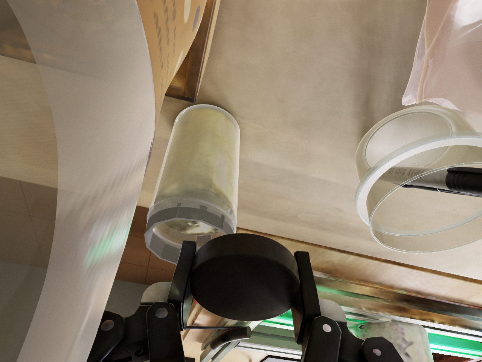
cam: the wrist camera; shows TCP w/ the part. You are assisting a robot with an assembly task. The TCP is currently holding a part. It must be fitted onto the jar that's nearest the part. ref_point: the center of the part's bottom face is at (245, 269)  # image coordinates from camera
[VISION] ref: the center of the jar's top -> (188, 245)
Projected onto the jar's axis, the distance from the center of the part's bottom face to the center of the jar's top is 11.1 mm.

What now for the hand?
Swing the part's tail end 11° to the far side, pivoting on its leading end. Shift the part 30 mm left. Then push it straight on.
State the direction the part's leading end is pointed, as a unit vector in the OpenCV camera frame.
[0.04, -0.57, 0.82]
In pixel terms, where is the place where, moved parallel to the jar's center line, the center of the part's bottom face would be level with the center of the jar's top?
(245, 250)
